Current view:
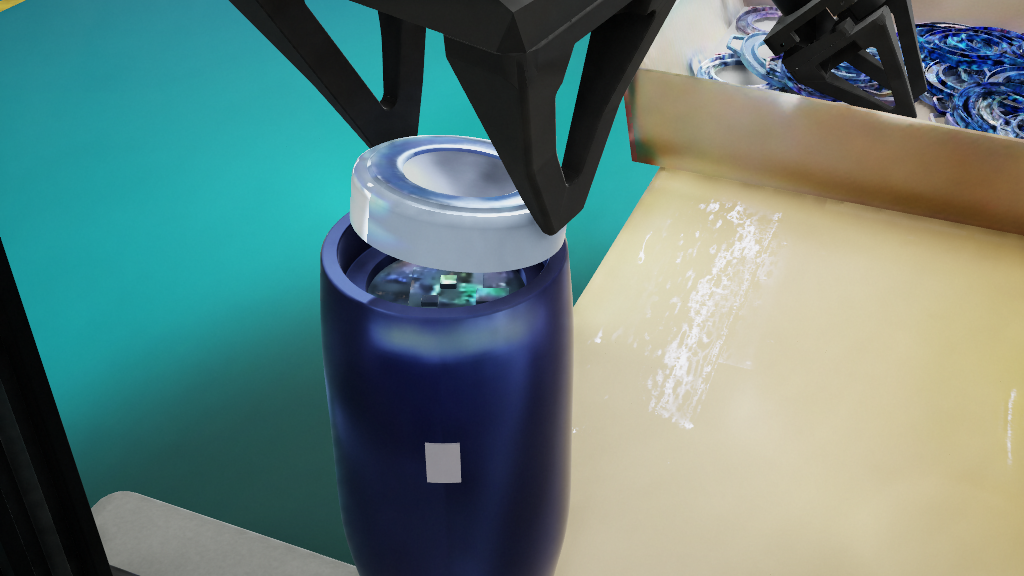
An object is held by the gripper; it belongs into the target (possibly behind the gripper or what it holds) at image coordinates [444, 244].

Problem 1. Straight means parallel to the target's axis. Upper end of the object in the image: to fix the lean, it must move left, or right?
left

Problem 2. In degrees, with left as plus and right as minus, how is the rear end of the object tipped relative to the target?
-7°

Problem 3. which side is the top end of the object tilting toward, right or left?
right

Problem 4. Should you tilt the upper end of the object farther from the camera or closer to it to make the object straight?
closer

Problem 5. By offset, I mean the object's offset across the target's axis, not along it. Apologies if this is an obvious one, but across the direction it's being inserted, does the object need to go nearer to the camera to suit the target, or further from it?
further

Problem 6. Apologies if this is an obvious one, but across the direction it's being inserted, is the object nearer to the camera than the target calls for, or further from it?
nearer

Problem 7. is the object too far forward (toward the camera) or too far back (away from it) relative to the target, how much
too far forward, 8.1 mm

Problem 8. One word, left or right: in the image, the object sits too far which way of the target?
right

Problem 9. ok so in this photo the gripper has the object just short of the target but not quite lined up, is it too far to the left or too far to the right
too far to the right
